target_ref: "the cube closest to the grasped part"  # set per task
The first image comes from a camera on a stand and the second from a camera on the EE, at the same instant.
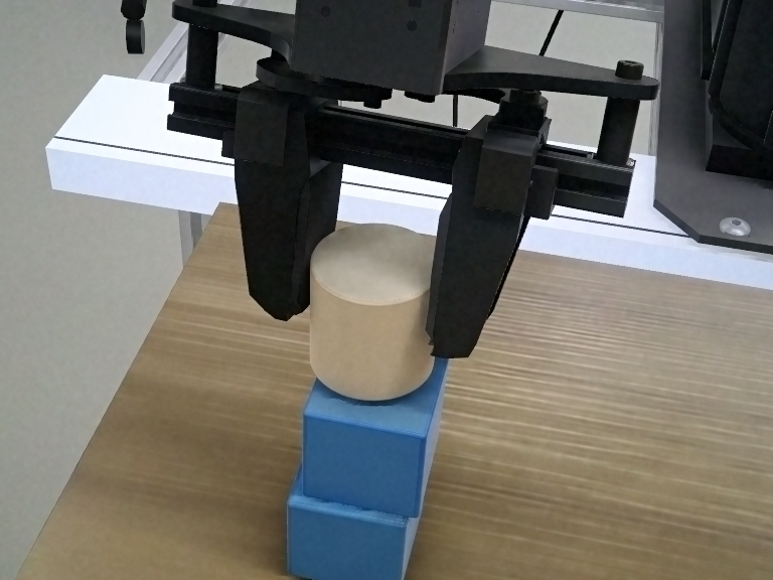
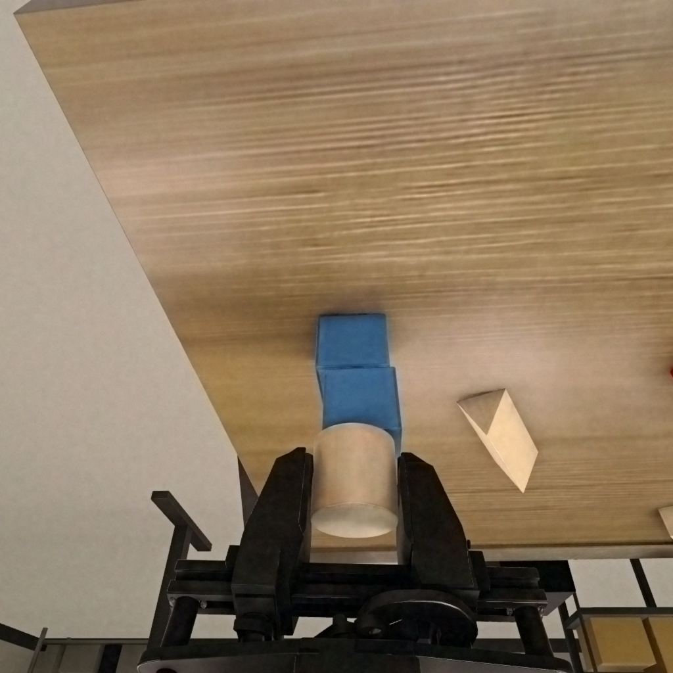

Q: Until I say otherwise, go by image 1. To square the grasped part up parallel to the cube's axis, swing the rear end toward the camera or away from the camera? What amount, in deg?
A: 0 degrees
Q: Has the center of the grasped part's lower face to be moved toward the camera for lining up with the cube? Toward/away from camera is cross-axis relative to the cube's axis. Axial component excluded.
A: yes
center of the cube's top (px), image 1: (378, 382)
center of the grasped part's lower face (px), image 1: (372, 357)
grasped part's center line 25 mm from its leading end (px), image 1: (375, 275)
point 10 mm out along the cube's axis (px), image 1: (379, 351)
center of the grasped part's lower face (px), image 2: (354, 443)
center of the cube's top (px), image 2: (363, 449)
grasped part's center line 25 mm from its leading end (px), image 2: (354, 510)
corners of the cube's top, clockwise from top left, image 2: (321, 430), (402, 428), (400, 465), (328, 467)
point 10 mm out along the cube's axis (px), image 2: (363, 474)
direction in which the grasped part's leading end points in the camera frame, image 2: [0.03, -0.75, 0.66]
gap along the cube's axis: 1.2 mm
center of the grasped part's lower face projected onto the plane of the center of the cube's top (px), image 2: (354, 440)
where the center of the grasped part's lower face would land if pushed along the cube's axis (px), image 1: (372, 361)
